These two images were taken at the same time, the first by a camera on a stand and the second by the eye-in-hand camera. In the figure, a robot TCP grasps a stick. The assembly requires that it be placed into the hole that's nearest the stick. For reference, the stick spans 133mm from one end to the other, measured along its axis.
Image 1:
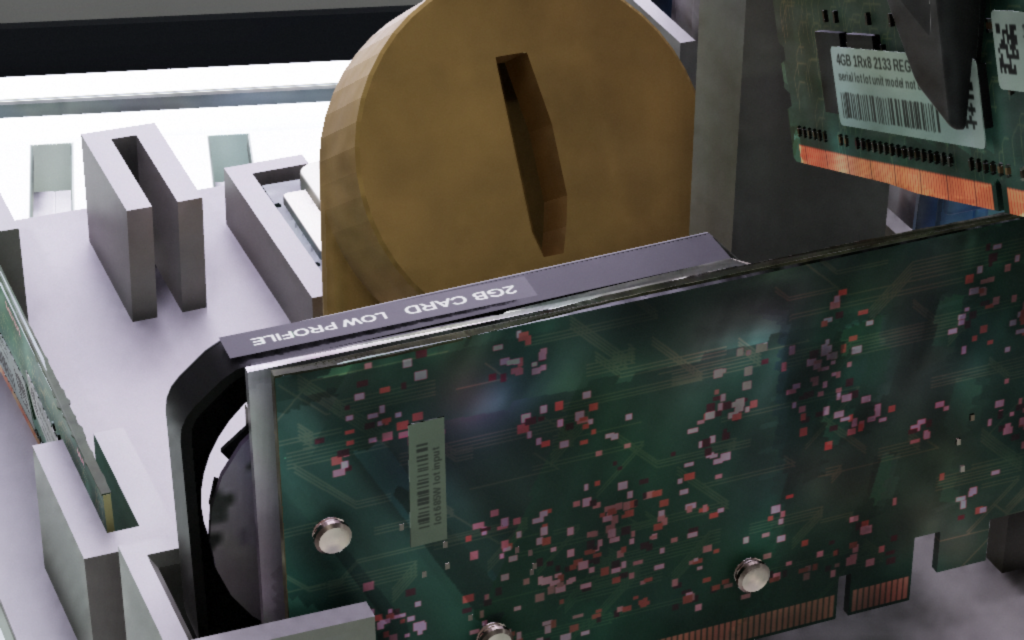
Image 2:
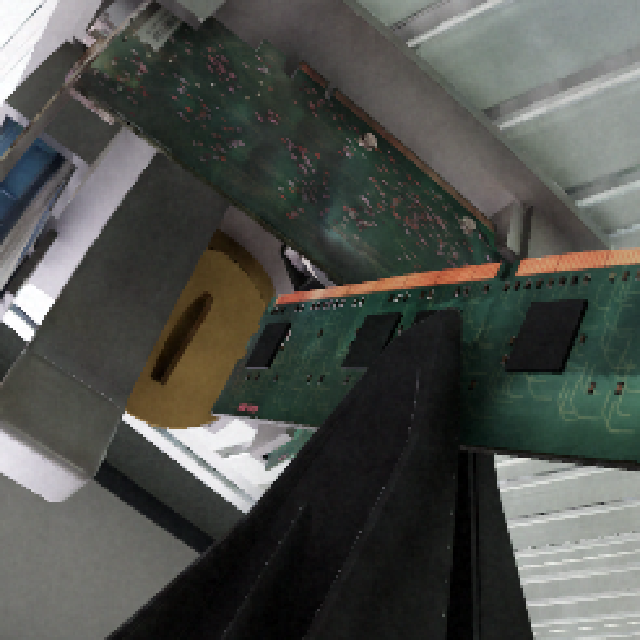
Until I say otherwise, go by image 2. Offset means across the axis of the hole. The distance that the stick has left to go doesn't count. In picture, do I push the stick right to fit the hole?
Yes
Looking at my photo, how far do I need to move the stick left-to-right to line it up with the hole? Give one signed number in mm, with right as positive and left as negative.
+3.2 mm
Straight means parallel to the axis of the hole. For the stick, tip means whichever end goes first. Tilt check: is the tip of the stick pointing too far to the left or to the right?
left
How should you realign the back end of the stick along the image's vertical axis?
Tilt it down
